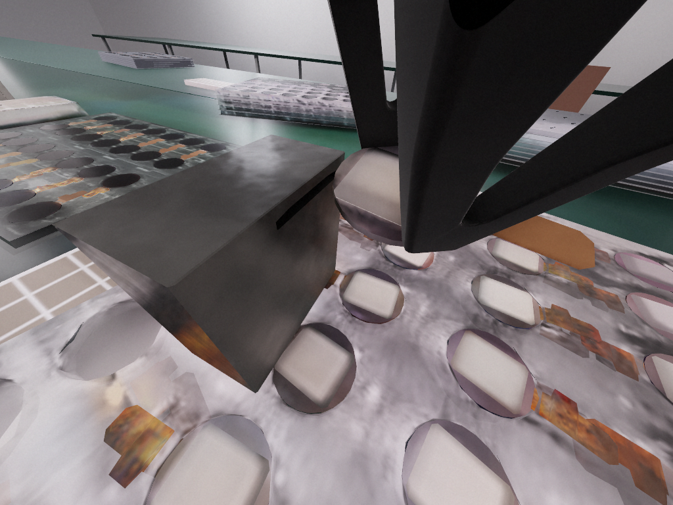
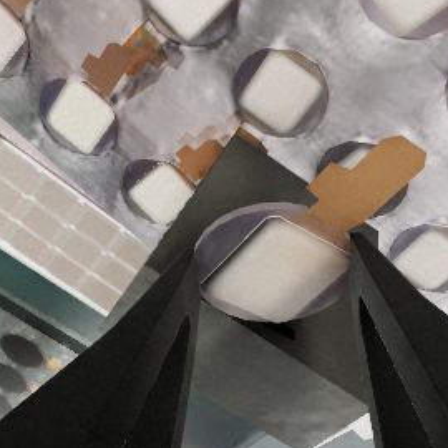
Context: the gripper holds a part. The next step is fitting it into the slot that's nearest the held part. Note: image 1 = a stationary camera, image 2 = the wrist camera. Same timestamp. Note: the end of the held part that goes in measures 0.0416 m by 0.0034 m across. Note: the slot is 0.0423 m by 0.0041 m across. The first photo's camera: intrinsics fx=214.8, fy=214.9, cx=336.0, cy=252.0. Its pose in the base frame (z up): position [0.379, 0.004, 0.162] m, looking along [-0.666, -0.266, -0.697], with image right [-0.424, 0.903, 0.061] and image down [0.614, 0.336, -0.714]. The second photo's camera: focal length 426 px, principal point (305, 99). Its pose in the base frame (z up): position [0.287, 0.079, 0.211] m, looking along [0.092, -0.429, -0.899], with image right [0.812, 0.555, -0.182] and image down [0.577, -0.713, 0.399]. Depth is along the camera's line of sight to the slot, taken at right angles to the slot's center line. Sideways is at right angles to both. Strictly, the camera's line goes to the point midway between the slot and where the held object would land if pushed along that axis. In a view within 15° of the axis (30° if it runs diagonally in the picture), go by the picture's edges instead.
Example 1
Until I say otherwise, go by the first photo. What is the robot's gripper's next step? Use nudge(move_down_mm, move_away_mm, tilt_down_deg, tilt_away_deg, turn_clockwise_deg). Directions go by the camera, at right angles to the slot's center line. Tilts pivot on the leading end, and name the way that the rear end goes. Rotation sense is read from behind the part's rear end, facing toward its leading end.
nudge(11.6, 2.2, -4, 1, 14)
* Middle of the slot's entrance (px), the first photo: (311, 194)
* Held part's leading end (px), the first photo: (340, 166)
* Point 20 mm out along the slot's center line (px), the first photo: (362, 209)
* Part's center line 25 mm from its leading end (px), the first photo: (414, 190)
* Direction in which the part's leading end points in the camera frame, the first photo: [-0.88, -0.40, 0.26]
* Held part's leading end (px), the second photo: (230, 311)
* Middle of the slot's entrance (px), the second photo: (238, 301)
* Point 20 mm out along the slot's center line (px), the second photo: (272, 266)
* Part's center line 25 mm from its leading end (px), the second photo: (284, 259)
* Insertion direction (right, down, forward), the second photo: [-0.55, 0.71, 0.43]
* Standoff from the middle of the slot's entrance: 9.2 mm
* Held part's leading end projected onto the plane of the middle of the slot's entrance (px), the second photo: (215, 327)
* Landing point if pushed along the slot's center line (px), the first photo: (316, 160)
